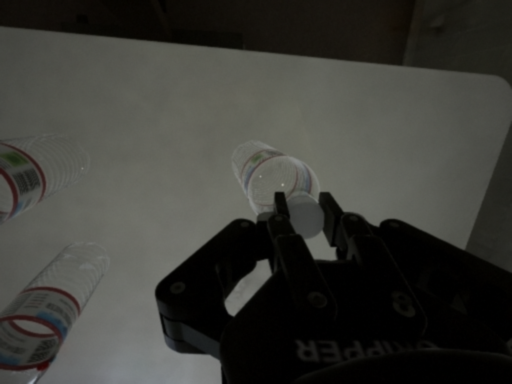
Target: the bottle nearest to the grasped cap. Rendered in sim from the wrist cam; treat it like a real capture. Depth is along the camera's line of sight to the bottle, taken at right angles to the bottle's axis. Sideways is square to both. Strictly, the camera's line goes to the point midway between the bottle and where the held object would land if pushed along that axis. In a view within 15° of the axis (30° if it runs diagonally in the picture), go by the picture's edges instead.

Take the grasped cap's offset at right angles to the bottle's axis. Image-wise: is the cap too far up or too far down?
Too far down

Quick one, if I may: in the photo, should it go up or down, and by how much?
Up, 2 mm

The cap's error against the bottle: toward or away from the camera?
Toward

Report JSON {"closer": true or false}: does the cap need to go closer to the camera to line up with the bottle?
{"closer": false}

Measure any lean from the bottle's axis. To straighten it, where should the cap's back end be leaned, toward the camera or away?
It should be leaned away from the camera.
